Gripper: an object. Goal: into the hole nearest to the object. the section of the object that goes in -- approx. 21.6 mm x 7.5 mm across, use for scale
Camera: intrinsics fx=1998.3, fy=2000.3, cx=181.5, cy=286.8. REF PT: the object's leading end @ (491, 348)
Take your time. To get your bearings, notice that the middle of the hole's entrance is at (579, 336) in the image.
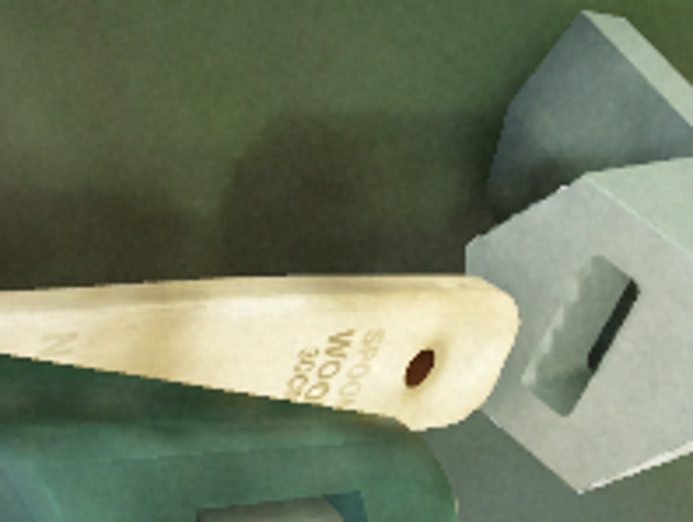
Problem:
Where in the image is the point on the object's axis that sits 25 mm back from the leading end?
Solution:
(383, 355)
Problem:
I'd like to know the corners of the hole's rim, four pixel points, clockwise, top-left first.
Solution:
(592, 247), (644, 287), (567, 422), (518, 382)
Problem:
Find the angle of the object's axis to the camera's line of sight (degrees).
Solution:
34.9
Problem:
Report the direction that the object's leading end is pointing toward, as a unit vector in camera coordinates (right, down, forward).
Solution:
[0.69, -0.02, 0.72]
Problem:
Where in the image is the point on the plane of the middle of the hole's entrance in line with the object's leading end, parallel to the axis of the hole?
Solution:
(500, 346)
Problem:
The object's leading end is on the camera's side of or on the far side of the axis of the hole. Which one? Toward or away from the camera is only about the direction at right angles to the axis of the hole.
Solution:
far side
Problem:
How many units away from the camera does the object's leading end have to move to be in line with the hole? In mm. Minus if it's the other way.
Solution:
-13
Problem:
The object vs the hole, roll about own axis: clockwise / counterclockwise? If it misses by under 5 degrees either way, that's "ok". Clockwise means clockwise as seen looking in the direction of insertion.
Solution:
counterclockwise
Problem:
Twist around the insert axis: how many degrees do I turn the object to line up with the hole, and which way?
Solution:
7.5°, clockwise
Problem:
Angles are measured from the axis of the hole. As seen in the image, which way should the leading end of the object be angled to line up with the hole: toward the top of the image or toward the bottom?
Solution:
top
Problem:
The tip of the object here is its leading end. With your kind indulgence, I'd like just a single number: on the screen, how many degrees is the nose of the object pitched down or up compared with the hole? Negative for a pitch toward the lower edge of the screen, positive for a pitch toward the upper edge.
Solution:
-6.0°
